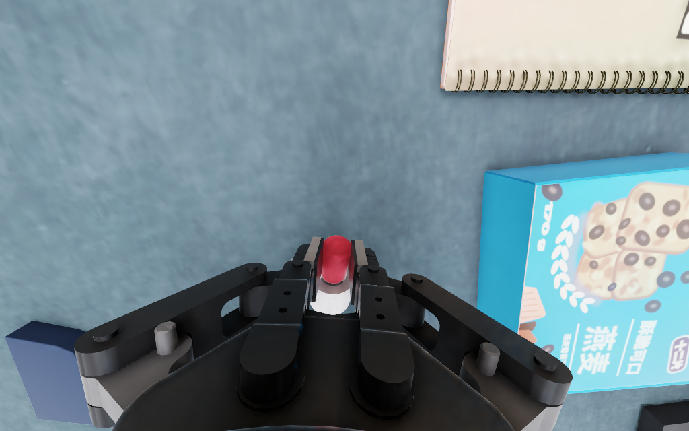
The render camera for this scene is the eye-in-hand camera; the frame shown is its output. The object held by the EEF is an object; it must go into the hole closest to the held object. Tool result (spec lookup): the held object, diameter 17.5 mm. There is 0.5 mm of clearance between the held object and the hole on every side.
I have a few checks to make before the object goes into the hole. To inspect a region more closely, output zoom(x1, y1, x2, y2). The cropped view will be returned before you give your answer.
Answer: zoom(280, 210, 380, 310)
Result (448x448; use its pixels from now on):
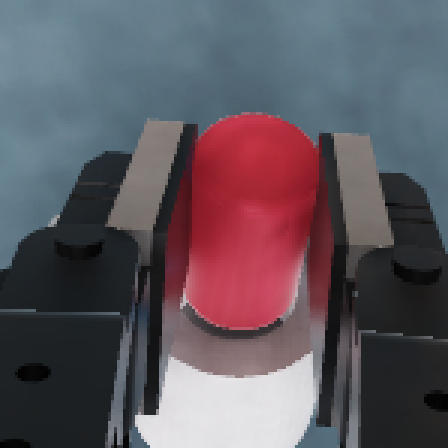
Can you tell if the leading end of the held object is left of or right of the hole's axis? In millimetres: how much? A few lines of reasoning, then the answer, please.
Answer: Leading end at (238, 282), hole at (236, 285)
Gap along the axis ≈ 1.1 mm
Pushed straight in, it lands at (238, 286)
Its miss has a component of 2.1 px right
Scale that way ≈ 6.57 px/mm
Offset = 2.1 / 6.57 = 0.3 mm
So: right, 0.3 mm
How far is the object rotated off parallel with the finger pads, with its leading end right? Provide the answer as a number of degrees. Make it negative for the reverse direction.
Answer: -3
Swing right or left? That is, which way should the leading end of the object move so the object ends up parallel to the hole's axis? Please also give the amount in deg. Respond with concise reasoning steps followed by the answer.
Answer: Leading end at (238, 282)
20 mm back along its center line: (251, 199)
If it were straight, that would be at (250, 199)
The difference has a component of 0.9 px right
At about 7.16 px/mm, that's 0.9 / 7.16 = 0.1 mm
Its back end leans asin(0.1 / 20) = 0° that way
So: 0 deg
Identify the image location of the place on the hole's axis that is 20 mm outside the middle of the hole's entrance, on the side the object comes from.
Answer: (247, 203)
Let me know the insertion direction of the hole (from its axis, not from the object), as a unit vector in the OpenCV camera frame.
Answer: [-0.11, 0.73, 0.68]
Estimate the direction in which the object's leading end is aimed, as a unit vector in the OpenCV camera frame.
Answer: [-0.12, 0.73, 0.68]
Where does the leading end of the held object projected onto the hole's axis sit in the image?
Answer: (236, 281)
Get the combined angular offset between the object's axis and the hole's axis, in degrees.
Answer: 0 deg
